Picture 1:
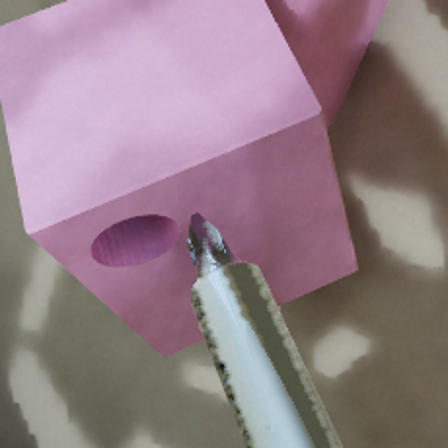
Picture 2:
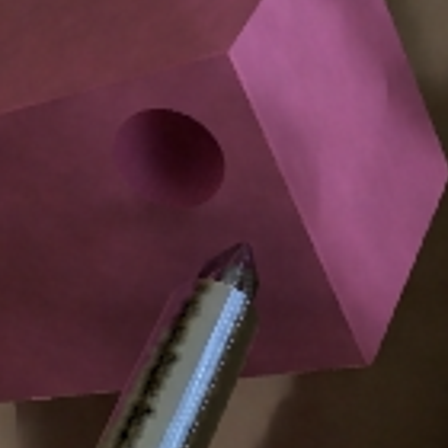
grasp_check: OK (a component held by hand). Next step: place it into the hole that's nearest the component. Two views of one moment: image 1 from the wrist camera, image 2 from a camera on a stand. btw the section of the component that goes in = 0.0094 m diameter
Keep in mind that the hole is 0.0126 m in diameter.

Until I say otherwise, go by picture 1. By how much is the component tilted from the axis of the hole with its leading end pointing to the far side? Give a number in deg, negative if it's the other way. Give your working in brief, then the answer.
Leading end at x=195, y=214
30 mm back along its center line: x=283, y=421
If it were straight, that would be at x=271, y=429
The difference has a component of 1.5 px to the near side
At about 2.6 px/mm, that's 1.5 / 2.6 = 0.6 mm
Its back end leans asin(0.6 / 30) = 1° that way, so its leading end points to the far side
So: 1
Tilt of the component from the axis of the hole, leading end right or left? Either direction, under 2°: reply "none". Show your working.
Leading end at x=195, y=214
30 mm back along its center line: x=283, y=421
If it were straight, that would be at x=271, y=429
The difference has a component of 13.7 px right
At about 9.22 px/mm, that's 13.7 / 9.22 = 1.5 mm
Its back end leans asin(1.5 / 30) = 3° that way, so its leading end points left
So: left
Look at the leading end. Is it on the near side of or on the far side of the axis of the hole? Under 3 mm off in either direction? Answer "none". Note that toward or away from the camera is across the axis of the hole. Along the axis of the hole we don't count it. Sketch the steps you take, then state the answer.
Picture 1: leading end at x=195, y=214, hole at x=136, y=241
Picture 2: leading end at x=245, y=244, hole at x=168, y=159
Let g be the gap along the axis, d the offset away from picture 1's camera, and s the offset to the right in picture 1
s ≈ 8.6 mm
In picture 1 it looks -1.2 mm out along the axis: 0.84 g + 0.53 d - 0.03 s = -1.2
In picture 2 it looks 11.7 mm across the axis (right is positive): -0.75 d + 0.66 s = 11.7
Solving: g = 3.9 mm, d = -8.0 mm
So: near side
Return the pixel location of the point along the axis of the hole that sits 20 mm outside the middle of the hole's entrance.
x=173, y=369
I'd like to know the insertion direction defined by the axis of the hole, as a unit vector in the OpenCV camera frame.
[-0.39, -0.75, 0.53]
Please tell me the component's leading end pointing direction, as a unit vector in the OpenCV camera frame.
[-0.44, -0.72, 0.53]
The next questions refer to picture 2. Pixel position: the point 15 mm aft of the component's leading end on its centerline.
x=203, y=337
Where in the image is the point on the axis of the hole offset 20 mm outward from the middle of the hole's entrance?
x=98, y=269
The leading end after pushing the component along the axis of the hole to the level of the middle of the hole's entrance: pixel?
x=256, y=223
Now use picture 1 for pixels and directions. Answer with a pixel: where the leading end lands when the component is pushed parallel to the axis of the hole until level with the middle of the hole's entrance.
x=187, y=192
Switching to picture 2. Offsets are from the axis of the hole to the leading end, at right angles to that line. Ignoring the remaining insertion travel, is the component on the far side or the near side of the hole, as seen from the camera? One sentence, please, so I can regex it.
It is on the far side.
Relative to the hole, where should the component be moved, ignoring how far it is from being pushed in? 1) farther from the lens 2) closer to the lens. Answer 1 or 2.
2
